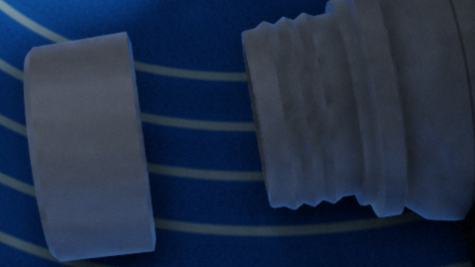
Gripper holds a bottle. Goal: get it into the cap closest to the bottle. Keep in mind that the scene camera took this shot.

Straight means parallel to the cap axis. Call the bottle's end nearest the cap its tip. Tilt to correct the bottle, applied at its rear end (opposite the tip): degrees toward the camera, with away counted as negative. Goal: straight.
-4.3°

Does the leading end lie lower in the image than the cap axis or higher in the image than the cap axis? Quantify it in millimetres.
1 mm higher

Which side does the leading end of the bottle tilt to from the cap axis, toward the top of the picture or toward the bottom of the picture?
Down

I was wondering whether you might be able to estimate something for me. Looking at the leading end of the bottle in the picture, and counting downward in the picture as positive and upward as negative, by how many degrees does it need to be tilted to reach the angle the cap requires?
-2.7°

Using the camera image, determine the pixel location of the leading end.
(256, 120)

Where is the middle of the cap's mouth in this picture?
(143, 141)

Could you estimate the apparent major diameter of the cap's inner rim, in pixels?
191

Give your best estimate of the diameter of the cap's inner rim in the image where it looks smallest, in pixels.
3

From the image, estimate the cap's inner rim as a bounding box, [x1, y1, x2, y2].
[131, 46, 155, 236]

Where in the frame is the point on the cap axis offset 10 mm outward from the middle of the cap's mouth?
(213, 132)

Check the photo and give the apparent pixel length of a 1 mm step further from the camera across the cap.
0.0

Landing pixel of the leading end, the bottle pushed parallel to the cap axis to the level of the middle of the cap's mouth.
(142, 136)

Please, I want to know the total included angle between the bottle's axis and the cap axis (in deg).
5.1
